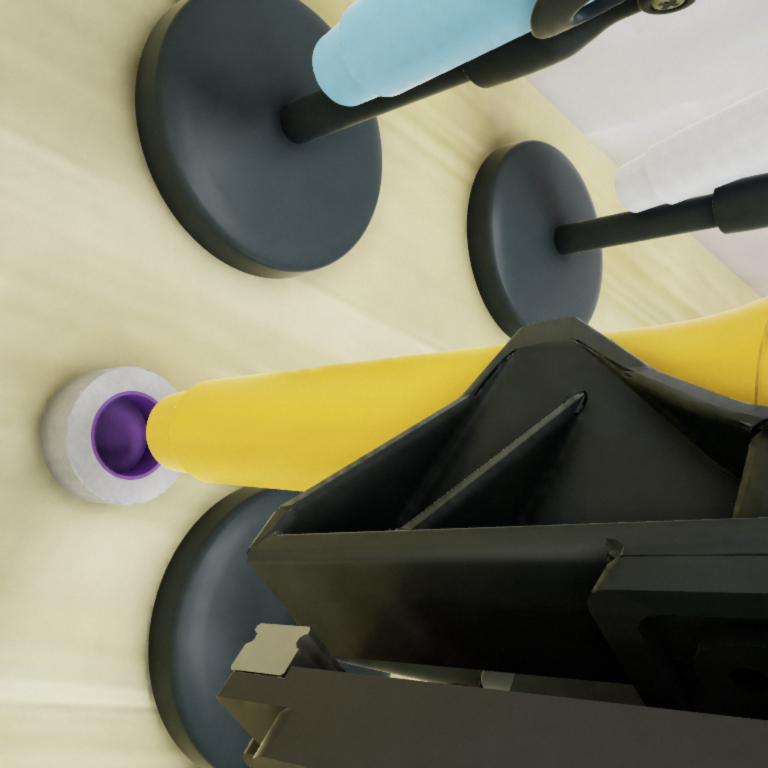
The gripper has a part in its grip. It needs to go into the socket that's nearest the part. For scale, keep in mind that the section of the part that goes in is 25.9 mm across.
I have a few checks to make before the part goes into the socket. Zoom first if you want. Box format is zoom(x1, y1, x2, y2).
zoom(0, 280, 370, 650)
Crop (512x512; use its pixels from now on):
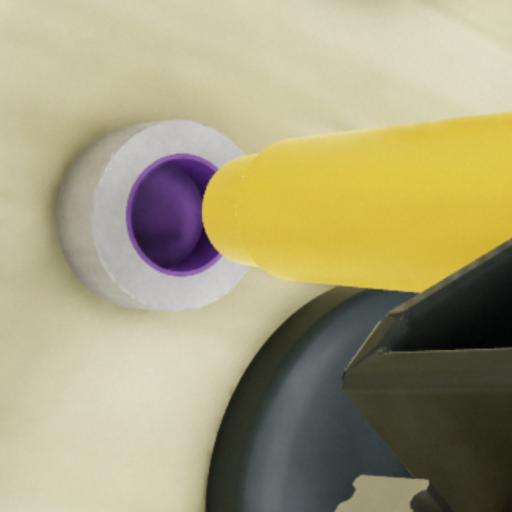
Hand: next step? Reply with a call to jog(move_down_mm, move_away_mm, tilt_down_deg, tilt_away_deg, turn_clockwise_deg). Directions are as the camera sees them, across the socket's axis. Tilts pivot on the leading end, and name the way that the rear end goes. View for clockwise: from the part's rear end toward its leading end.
jog(0.6, -2.7, 0, 1, 0)
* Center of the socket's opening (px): [183, 214]
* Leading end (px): [249, 210]
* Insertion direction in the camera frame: [-0.72, 0.06, 0.69]
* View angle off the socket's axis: 30°
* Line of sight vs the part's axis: 32°
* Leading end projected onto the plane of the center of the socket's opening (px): [193, 211]
